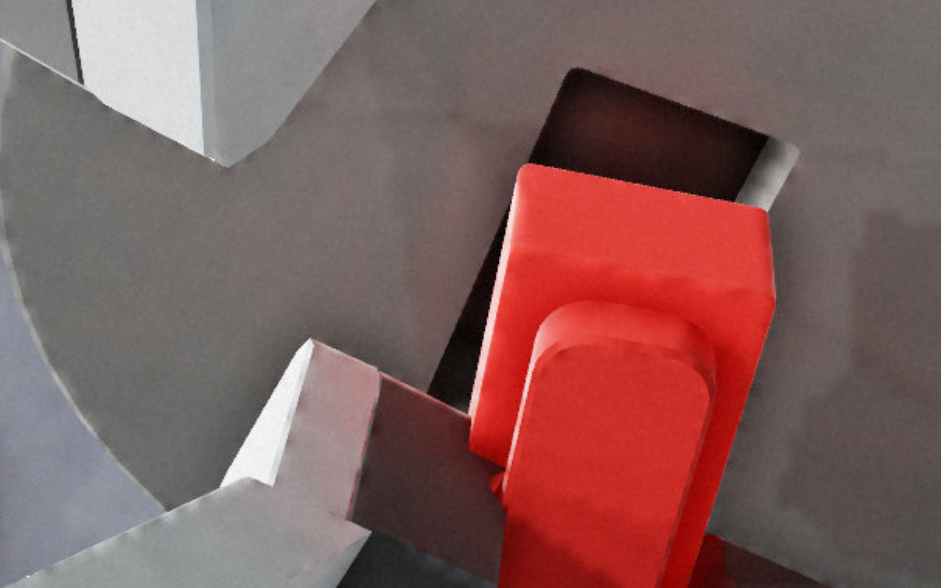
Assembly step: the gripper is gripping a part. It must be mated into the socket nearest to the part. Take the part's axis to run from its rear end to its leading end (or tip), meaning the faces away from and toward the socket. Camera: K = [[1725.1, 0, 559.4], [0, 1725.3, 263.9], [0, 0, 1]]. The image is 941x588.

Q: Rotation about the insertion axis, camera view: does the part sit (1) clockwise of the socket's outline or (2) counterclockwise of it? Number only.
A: 2
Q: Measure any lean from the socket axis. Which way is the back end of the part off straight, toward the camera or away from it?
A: Toward the camera, by 5°.
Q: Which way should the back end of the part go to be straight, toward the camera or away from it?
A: Away from the camera, by 5°.
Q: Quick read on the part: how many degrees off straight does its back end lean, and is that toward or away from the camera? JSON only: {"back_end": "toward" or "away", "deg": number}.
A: {"back_end": "toward", "deg": 5}
